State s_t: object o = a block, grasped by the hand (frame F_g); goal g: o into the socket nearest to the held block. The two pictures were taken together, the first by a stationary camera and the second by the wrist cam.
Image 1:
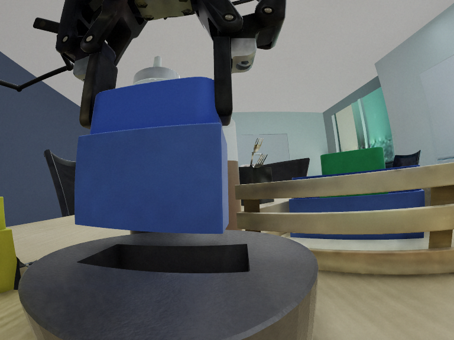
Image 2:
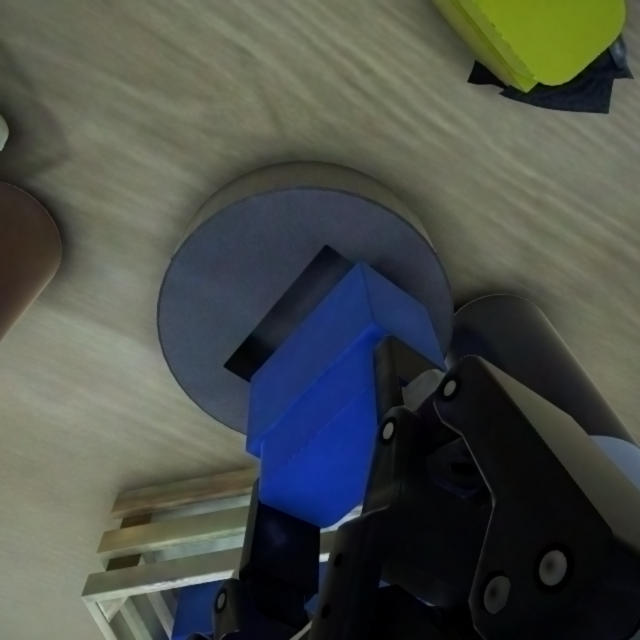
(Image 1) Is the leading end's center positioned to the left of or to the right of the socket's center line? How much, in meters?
Left, 0.004 m
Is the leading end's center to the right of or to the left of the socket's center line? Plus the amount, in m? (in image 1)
Left, 0.004 m
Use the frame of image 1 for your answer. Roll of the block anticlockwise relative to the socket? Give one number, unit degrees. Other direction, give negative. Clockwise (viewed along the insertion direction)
-1
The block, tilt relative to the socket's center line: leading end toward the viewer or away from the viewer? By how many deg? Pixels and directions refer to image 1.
Toward, 2°
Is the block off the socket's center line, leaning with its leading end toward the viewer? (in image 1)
Yes
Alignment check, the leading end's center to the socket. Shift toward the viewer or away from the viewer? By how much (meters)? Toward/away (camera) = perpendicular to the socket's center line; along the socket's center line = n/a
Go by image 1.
Toward, 0.010 m
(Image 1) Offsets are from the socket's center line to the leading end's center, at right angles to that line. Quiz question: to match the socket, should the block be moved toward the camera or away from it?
Toward it
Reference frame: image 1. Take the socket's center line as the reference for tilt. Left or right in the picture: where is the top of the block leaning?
Right
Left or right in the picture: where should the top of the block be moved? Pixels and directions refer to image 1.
Left
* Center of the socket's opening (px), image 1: (164, 256)
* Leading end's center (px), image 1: (152, 225)
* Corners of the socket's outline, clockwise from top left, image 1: (76, 262), (117, 243), (247, 243), (250, 271)
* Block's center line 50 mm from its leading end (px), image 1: (155, 112)
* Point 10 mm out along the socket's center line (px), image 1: (162, 232)
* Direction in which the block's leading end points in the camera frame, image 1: [0.02, 0.99, -0.12]
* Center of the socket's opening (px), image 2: (306, 331)
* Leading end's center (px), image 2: (335, 344)
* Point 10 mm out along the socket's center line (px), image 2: (306, 345)
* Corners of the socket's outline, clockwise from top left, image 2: (326, 243), (395, 294), (289, 407), (222, 366)
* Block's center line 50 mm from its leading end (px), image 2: (346, 441)
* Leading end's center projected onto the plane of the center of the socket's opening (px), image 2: (334, 329)
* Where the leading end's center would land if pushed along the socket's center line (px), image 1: (155, 250)
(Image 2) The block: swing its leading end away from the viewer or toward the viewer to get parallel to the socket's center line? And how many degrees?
Away, 4°
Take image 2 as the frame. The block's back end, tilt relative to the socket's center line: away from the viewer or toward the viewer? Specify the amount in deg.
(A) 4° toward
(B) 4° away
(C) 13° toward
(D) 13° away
B
